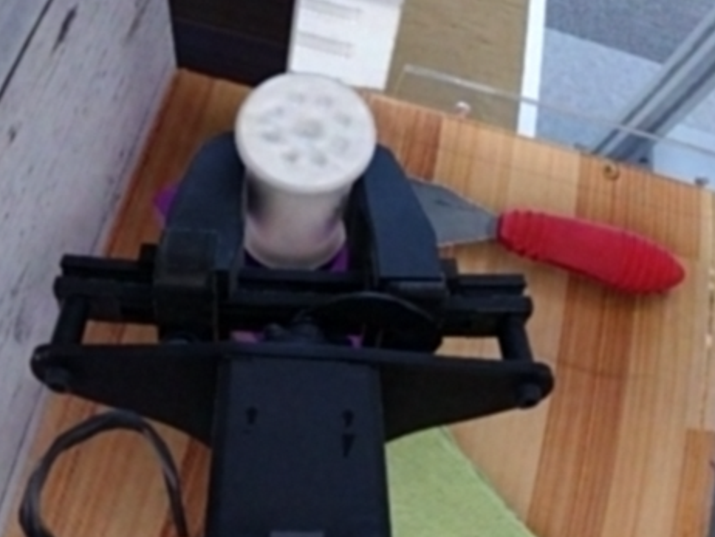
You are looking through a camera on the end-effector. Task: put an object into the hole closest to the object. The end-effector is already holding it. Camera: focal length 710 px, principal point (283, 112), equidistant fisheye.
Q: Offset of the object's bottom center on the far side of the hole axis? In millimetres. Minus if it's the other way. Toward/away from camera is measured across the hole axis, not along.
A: -2.3
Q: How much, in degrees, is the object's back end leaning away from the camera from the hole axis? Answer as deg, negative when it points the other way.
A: +4
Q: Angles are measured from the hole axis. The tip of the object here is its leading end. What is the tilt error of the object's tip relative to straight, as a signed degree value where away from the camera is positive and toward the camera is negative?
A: -4°
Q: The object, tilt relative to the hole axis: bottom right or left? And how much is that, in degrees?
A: 2° right
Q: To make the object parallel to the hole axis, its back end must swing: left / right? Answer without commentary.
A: right
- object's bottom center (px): (292, 222)
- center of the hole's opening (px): (289, 232)
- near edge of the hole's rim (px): (278, 284)
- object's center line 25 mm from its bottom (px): (298, 181)
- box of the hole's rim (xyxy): [234, 181, 344, 285]
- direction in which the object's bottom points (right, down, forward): [-0.05, 0.53, 0.85]
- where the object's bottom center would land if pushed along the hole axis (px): (288, 239)
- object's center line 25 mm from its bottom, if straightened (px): (299, 188)
